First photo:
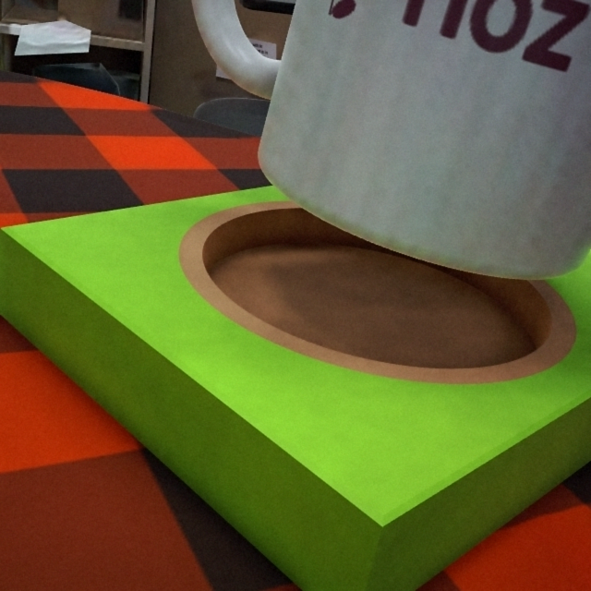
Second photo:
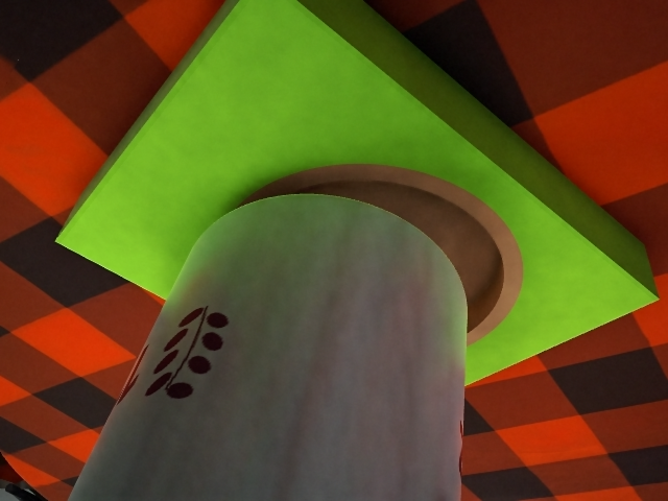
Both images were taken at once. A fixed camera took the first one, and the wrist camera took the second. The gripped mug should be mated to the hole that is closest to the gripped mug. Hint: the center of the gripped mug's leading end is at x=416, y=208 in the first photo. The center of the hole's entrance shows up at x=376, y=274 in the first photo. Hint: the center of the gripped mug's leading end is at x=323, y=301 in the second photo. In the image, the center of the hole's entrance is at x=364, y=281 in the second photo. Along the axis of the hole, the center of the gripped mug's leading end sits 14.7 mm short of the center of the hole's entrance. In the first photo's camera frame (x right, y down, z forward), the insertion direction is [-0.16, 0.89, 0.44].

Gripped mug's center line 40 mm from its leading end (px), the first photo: x=471, y=46
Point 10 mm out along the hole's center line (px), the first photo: x=384, y=236
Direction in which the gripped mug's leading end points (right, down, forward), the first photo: [-0.26, 0.88, 0.40]
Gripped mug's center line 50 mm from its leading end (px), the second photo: x=288, y=453
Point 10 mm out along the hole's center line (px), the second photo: x=362, y=306
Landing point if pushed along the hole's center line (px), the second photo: x=329, y=264
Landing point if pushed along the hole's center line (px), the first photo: x=403, y=261
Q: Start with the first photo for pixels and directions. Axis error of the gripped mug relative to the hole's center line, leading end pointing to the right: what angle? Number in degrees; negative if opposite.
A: -5.3
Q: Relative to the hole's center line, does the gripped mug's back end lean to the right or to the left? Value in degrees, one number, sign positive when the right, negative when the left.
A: 5.3
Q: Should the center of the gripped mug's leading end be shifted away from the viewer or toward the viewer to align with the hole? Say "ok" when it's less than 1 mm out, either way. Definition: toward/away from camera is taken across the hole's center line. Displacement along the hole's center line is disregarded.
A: Toward
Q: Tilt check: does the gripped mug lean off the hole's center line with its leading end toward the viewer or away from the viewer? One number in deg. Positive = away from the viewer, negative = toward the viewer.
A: -3.0
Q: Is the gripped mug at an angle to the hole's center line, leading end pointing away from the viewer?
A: No
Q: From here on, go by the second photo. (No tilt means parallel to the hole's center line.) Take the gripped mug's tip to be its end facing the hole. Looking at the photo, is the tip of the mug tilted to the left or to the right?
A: To the right.
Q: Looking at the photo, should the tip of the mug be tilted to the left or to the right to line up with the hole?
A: To the left.
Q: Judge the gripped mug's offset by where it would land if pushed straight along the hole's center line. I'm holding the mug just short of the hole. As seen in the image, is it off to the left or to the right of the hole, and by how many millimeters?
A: To the left, 11.6 mm
